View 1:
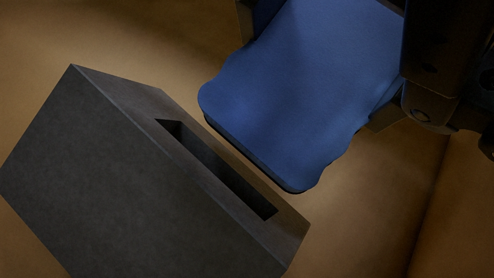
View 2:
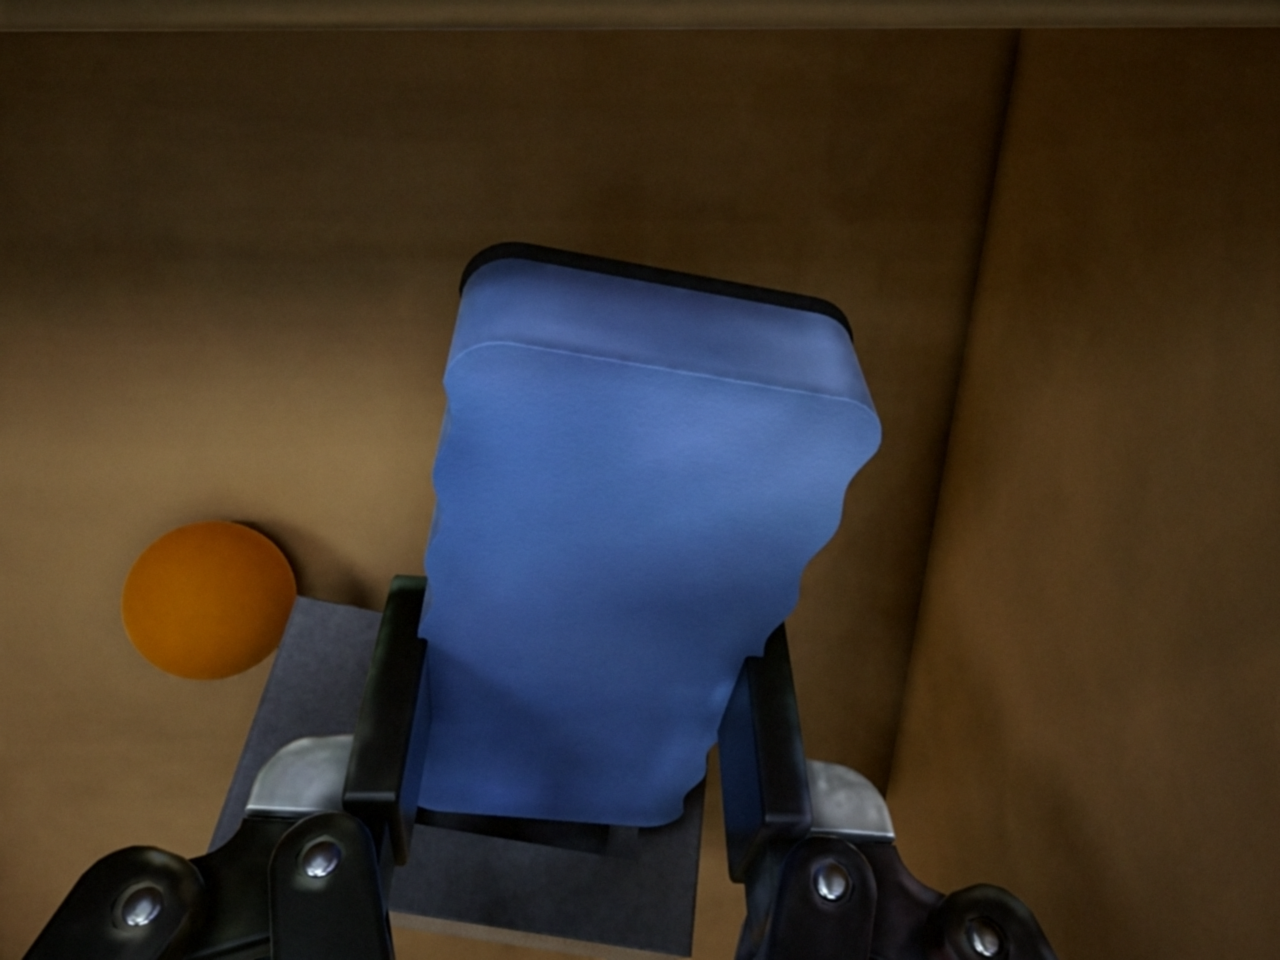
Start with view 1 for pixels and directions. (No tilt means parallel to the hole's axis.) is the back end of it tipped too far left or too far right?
right
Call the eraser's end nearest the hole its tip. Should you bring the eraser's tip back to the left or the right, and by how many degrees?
The right, 3°
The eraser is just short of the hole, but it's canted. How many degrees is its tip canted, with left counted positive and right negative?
+3°
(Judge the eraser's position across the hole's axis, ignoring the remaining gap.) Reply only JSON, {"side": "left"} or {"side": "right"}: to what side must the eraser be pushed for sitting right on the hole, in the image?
{"side": "left"}
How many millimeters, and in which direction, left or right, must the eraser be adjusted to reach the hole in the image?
4.7 mm, left
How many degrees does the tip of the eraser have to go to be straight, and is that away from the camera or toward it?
17°, away from the camera
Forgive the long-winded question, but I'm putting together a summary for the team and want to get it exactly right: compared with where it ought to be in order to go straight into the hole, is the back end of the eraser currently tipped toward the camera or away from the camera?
Away
